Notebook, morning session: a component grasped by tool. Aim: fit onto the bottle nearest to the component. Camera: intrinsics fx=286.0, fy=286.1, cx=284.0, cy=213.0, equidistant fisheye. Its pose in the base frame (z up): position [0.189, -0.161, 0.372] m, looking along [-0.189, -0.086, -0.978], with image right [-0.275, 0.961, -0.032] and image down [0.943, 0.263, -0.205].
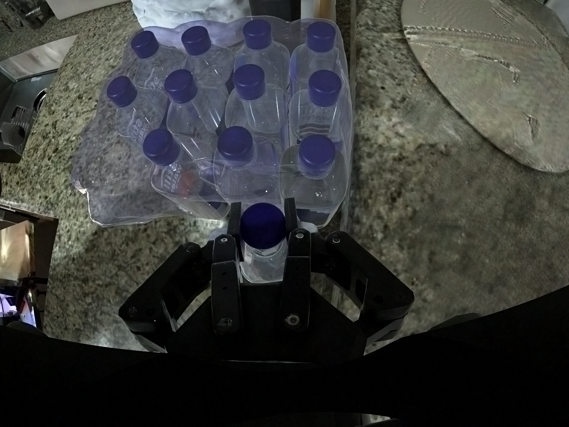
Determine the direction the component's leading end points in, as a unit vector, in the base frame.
[-0.05, -0.01, -1.00]

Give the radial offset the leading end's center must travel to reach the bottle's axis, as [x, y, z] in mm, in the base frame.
[5.3, -0.5, 0.0]

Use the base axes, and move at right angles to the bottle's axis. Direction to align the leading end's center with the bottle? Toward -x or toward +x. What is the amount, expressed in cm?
0.53 cm +x

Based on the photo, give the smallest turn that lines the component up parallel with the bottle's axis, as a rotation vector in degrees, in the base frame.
[1, -3, 0]

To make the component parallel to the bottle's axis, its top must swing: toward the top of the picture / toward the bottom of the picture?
Up

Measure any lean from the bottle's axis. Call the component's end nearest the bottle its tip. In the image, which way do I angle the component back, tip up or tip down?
Tip down

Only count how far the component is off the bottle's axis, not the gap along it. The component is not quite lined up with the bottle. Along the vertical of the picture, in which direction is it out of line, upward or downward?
Upward

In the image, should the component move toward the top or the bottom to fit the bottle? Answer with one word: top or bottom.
bottom

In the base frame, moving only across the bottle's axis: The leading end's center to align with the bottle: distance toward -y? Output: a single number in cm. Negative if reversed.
+0.05

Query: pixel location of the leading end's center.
(265, 228)

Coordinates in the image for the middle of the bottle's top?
(263, 236)

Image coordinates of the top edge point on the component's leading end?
(265, 207)

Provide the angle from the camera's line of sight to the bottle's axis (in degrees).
9

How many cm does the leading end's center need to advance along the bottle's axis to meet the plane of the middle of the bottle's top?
Unclear from nearly end-on: probably 0.00 to 0.70 cm. A side view would help.

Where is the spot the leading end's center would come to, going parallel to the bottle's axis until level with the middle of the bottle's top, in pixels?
(265, 229)
